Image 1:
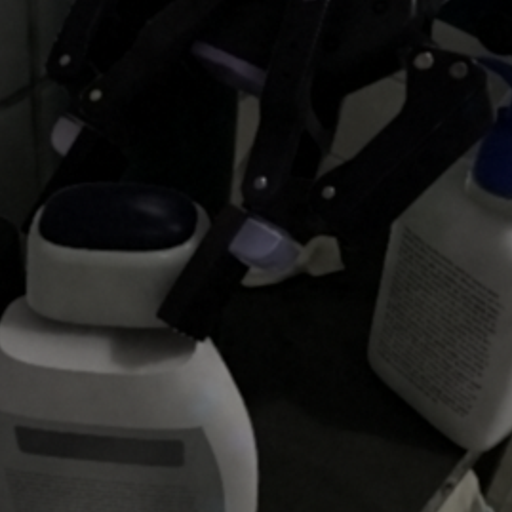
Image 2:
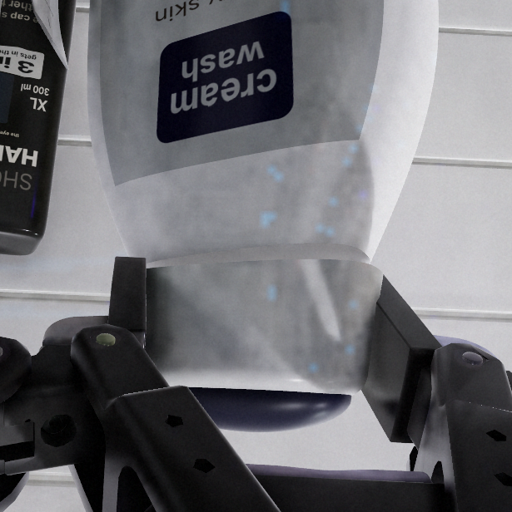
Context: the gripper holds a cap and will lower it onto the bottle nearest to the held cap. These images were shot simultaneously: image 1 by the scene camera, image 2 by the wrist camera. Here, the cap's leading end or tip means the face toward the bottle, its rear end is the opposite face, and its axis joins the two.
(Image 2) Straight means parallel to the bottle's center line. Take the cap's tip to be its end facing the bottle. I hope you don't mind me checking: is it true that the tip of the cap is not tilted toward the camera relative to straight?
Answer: No
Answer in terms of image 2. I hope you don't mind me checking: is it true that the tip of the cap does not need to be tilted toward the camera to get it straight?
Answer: Yes
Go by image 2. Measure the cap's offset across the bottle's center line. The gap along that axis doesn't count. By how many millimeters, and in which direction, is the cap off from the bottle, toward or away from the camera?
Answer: 14.8 mm toward the camera
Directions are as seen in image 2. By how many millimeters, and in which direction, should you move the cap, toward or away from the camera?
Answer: 14.8 mm away from the camera
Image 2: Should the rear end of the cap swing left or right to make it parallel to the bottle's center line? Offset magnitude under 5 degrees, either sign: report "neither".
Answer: neither
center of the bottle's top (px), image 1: (97, 329)
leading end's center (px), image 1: (124, 285)
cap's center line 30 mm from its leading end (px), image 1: (116, 209)
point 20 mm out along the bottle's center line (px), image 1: (94, 279)
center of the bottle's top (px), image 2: (247, 268)
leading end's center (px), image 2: (247, 275)
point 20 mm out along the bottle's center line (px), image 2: (248, 346)
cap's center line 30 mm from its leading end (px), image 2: (246, 409)
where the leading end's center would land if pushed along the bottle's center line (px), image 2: (247, 251)
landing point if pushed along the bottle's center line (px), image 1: (125, 299)
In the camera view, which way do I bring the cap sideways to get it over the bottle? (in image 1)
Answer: To the left
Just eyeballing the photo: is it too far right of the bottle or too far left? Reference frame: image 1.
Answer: It's too far right.
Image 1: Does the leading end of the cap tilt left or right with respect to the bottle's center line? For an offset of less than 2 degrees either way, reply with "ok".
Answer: right
